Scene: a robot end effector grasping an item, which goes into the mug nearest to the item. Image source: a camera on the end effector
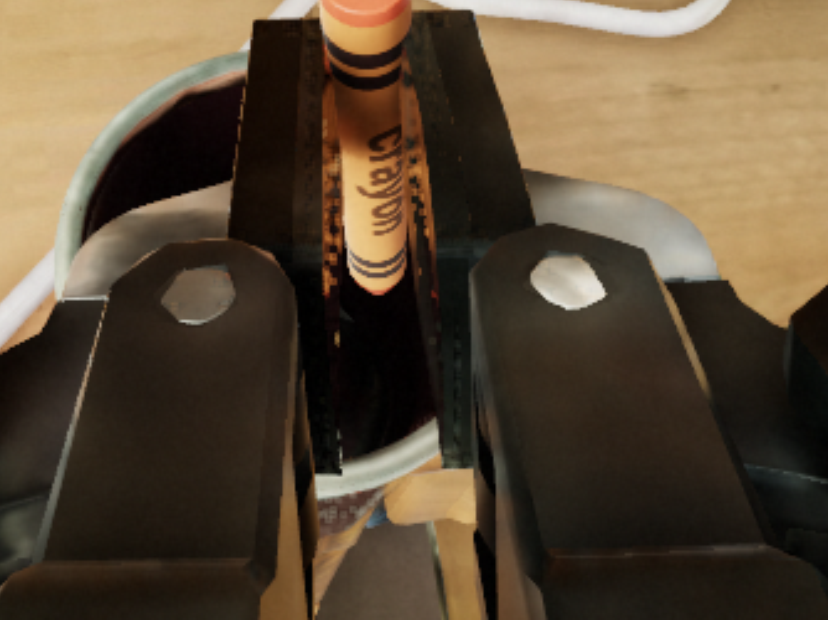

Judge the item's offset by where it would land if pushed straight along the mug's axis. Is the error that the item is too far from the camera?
No
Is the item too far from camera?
No
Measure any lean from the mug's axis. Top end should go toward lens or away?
away
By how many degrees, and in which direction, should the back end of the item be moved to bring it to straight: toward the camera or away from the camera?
8°, away from the camera
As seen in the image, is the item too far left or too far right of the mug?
Too far right
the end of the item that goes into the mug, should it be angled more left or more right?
left
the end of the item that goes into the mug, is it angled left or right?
right
